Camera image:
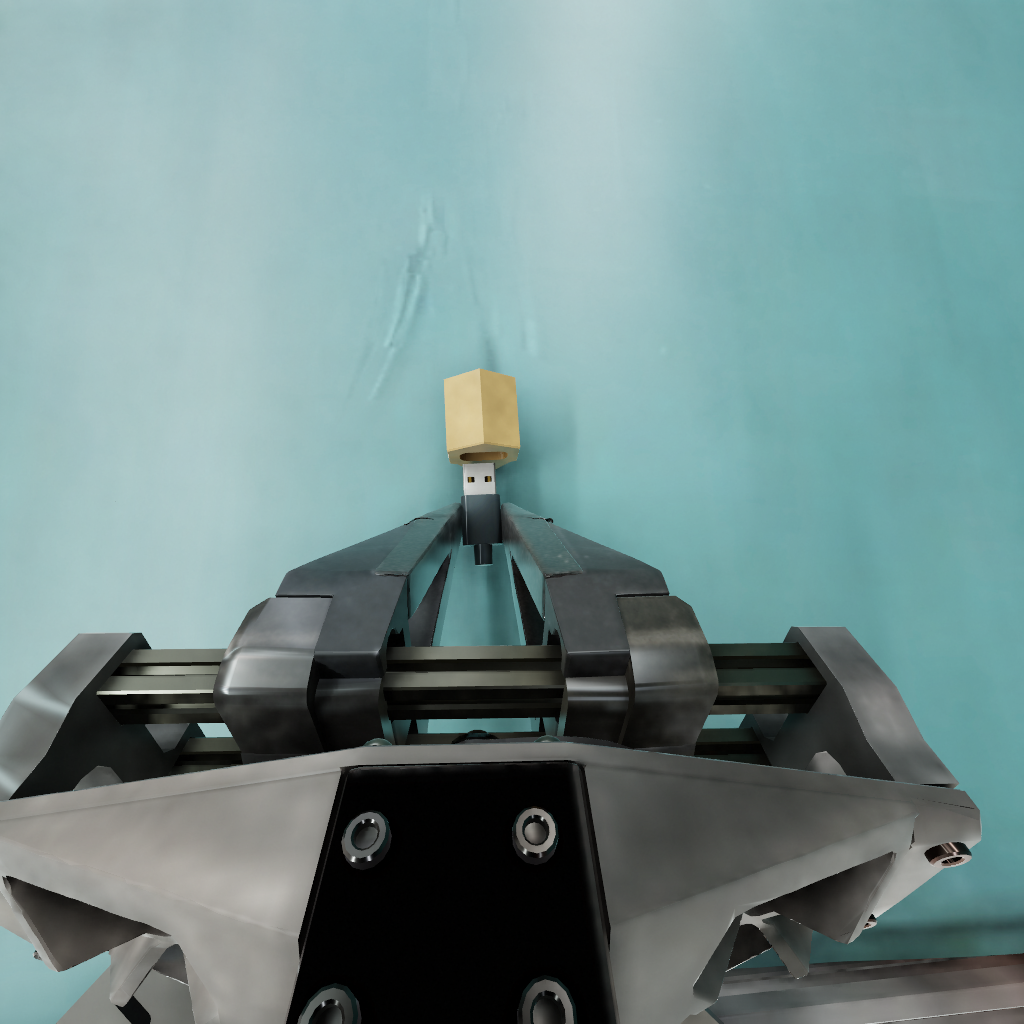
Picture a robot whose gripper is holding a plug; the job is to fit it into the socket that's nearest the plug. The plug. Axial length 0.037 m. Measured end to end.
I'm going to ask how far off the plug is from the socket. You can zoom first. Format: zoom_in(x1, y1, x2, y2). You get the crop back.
zoom_in(390, 390, 580, 580)
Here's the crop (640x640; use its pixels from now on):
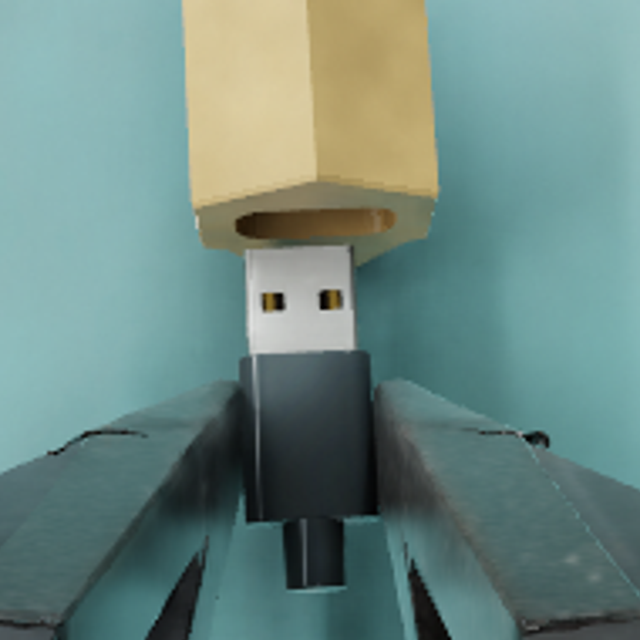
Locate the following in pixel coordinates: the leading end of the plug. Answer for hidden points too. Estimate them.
[299, 253]
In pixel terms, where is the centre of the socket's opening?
[315, 223]
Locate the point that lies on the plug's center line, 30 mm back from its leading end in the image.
[313, 524]
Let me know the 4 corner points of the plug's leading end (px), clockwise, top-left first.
[243, 249], [354, 245], [353, 257], [245, 261]
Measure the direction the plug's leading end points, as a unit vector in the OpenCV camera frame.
[-0.06, -0.98, 0.19]
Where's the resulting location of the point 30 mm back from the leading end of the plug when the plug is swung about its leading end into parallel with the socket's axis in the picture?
[314, 524]
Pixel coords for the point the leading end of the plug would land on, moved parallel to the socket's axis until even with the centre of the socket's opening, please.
[298, 239]
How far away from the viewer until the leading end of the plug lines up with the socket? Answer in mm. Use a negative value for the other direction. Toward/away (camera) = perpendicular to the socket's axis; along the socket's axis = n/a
-5.5
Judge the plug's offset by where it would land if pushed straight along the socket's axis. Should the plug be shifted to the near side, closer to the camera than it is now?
Yes
